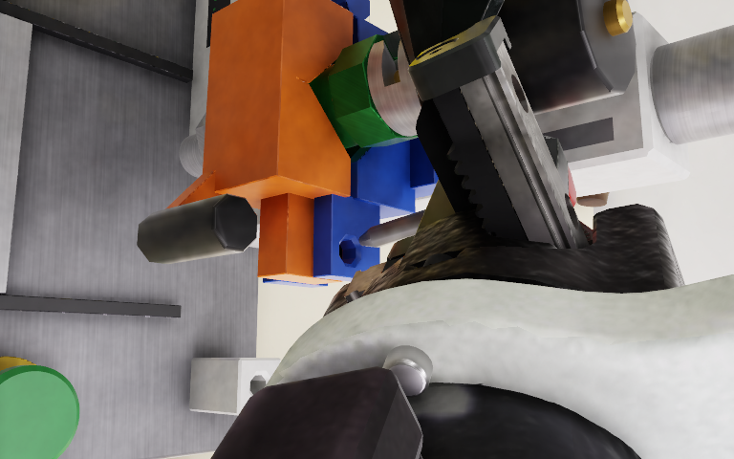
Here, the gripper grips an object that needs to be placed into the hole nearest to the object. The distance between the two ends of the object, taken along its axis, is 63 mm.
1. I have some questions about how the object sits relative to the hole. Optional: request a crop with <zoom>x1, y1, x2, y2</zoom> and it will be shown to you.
<zoom>320, 170, 430, 280</zoom>
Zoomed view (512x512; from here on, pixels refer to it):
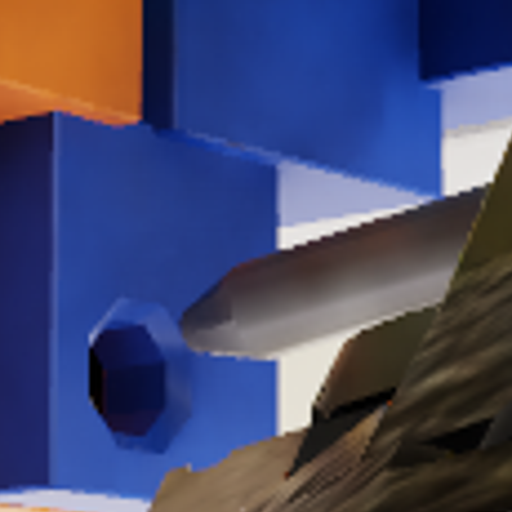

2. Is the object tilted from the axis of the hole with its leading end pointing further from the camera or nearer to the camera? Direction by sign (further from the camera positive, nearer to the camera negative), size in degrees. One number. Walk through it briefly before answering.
If it were straight, the object would be seen about 49° from end-on
It's seen about 63° from end-on
Its back end leans 63 - 49 = 14° further from the camera, so its leading end points nearer to the camera
Answer: -14

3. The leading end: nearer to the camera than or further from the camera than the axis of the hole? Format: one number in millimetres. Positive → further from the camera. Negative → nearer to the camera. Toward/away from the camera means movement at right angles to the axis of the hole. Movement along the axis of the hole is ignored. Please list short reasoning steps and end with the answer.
Leading end at (187, 333), hole at (141, 376)
Gap along the axis ≈ 2.3 mm
Pushed straight in, it lands at (160, 336)
Its miss has a component of 24.8 px further from the camera
Scale that way ≈ 10.37 px/mm
Offset = 24.8 / 10.37 = 2.4 mm
Answer: 2.4

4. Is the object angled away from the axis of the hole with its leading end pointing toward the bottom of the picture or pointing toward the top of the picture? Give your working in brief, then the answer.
Leading end at (187, 333)
10 mm back along its center line: (322, 290)
If it were straight, that would be at (306, 315)
The difference has a component of 22.7 px toward the top of the picture
At about 15.97 px/mm, that's 22.7 / 15.97 = 1.4 mm
Its back end leans asin(1.4 / 10) = 8° that way, so its leading end points toward the bottom of the picture
Answer: Down
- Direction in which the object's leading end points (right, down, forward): [-0.86, 0.28, 0.44]
